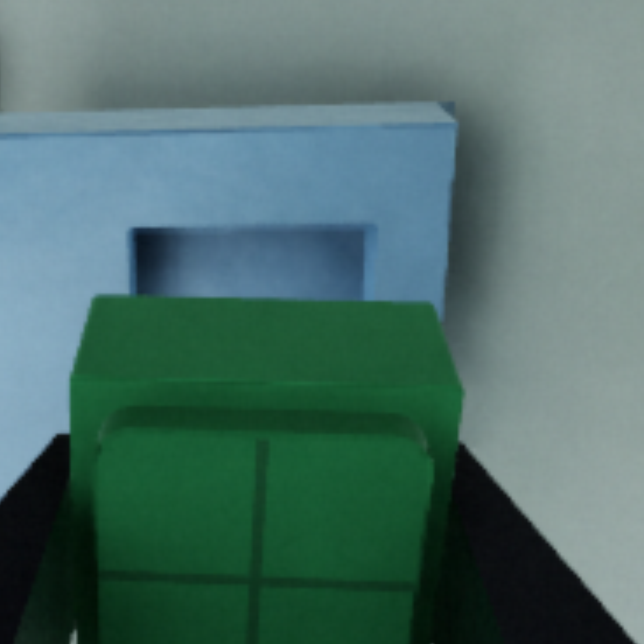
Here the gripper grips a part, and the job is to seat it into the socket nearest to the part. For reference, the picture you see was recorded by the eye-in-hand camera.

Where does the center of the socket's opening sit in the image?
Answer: (250, 345)

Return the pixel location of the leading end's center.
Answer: (254, 451)

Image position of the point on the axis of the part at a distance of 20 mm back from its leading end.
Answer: (255, 556)

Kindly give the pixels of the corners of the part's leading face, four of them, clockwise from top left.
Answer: (91, 293), (436, 301), (401, 594), (95, 581)

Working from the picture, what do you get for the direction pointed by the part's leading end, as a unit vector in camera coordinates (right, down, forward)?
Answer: [0.09, -0.48, 0.87]

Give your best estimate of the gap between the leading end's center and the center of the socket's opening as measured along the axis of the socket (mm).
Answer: 63.3 mm

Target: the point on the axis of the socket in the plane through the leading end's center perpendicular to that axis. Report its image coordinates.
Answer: (263, 538)

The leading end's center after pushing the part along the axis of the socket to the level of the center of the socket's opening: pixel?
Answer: (243, 281)

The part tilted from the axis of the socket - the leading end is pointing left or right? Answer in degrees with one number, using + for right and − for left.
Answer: 1

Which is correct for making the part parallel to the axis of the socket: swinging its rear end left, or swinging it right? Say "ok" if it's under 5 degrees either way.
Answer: ok

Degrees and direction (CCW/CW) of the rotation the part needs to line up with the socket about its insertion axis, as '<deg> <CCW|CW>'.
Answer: 2 CCW

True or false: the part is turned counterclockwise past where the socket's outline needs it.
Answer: False

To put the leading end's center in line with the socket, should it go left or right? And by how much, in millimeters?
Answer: right, 0.4 mm

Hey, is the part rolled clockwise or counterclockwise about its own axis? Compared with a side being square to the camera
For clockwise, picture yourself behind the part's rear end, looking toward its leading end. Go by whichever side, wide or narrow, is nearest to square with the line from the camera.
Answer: clockwise

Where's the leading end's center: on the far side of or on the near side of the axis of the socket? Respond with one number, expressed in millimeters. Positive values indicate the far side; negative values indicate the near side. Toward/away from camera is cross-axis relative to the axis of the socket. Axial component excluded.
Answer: -9.5

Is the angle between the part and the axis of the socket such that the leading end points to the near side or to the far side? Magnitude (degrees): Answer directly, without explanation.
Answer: near side, 4 degrees

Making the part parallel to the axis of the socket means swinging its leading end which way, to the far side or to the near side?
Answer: far side

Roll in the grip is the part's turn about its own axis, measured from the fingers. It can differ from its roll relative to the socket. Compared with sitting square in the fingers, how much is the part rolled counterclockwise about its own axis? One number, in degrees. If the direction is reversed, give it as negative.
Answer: -1

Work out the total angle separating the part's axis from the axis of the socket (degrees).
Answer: 4 degrees
